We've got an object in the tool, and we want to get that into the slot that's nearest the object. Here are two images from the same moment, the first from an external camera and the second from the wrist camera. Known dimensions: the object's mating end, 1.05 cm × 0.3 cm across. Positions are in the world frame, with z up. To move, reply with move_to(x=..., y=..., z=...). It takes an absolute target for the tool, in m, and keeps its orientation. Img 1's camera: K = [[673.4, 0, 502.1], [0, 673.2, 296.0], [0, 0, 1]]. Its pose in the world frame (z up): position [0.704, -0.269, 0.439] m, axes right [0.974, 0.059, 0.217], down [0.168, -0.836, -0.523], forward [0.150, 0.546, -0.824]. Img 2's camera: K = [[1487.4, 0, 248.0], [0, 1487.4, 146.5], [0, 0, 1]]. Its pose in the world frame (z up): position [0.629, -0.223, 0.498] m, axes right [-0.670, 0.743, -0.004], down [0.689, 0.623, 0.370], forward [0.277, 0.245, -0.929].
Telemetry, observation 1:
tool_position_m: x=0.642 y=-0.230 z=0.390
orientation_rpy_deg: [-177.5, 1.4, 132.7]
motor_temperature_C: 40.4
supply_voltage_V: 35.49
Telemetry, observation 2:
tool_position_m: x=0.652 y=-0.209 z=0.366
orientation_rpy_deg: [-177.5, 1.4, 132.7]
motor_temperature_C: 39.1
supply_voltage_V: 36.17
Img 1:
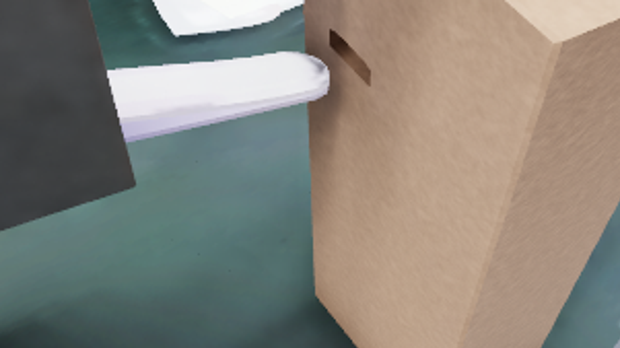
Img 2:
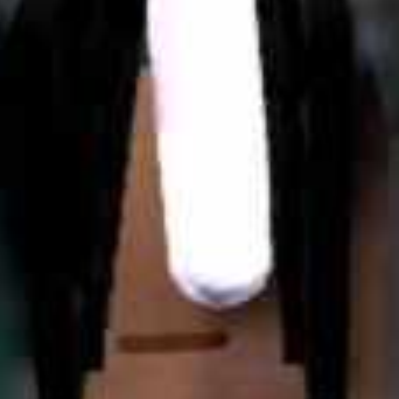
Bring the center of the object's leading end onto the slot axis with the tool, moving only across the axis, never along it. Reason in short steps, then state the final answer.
Now at x=0.652 y=-0.209 z=0.366
Move by x=0.004 y=-0.004 z=0.006
x: 0.652 + 0.004 = 0.656
y: -0.209 - 0.004 = -0.213
z: 0.366 + 0.006 = 0.372
Final answer: move_to(x=0.656, y=-0.213, z=0.372)
